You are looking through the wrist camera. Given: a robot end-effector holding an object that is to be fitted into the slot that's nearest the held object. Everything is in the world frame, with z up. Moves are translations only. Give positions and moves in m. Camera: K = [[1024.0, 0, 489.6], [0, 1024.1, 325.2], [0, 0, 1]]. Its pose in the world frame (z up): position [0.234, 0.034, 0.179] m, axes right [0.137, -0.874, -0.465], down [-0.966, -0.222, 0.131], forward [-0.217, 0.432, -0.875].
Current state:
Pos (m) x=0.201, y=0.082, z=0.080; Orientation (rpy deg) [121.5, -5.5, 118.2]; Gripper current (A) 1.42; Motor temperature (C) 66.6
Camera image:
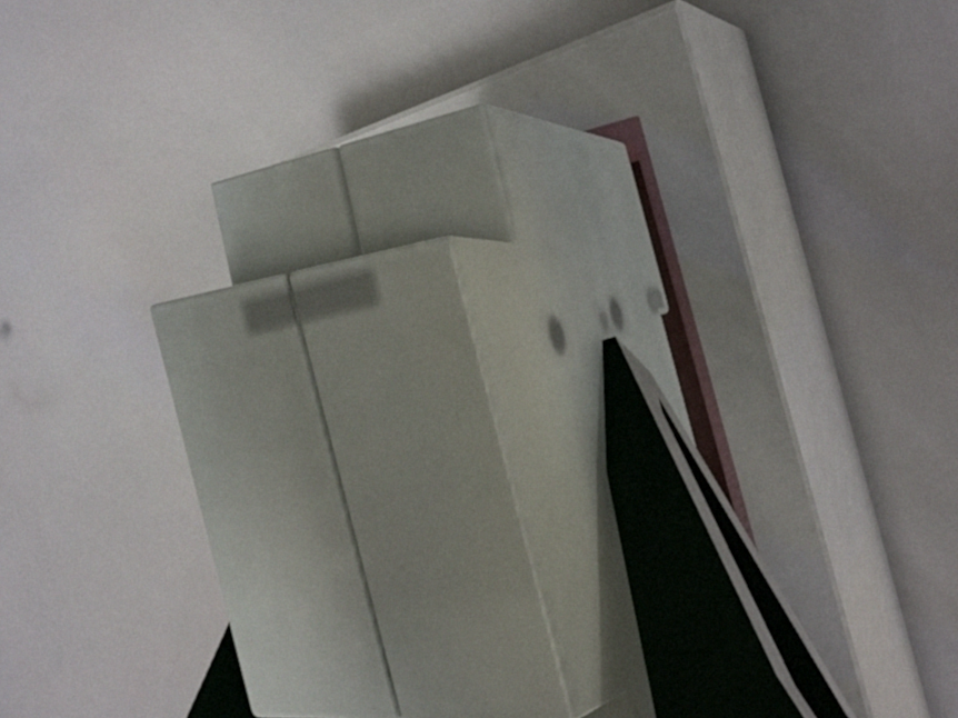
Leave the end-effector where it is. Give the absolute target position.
x=0.201, y=0.082, z=0.080

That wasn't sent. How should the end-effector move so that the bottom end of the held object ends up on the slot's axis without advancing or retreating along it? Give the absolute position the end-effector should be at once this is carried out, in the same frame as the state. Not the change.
x=0.195, y=0.089, z=0.080
